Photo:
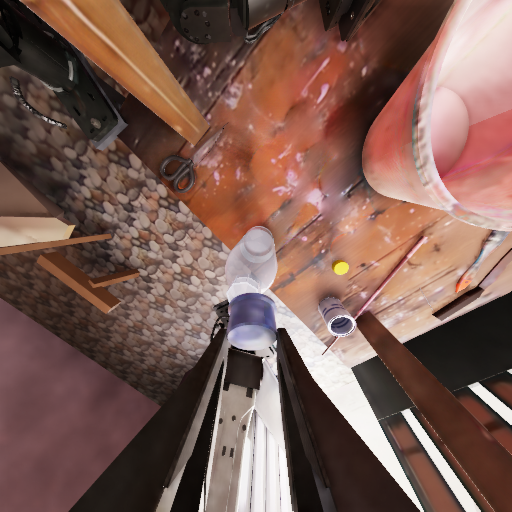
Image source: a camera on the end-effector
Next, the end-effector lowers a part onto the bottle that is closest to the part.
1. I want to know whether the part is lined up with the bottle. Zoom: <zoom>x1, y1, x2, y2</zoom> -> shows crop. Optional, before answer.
<zoom>200, 250, 310, 360</zoom>
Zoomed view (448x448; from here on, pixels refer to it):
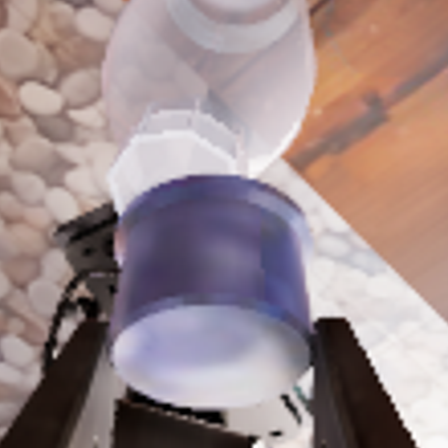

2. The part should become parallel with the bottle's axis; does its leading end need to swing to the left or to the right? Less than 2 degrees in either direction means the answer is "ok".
right

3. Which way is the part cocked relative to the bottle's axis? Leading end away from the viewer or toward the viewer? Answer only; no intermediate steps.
toward

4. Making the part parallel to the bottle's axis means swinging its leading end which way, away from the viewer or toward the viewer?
away

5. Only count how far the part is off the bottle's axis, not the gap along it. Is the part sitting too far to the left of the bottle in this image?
No

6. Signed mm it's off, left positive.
-9 mm
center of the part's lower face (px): [214, 240]
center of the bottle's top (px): [176, 190]
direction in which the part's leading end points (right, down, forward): [0.00, -0.56, 0.83]
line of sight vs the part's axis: 53.6 degrees
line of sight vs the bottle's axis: 34.5 degrees
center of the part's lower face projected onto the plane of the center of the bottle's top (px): [222, 186]
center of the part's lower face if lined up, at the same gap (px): [160, 244]
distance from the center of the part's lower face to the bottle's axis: 9 mm
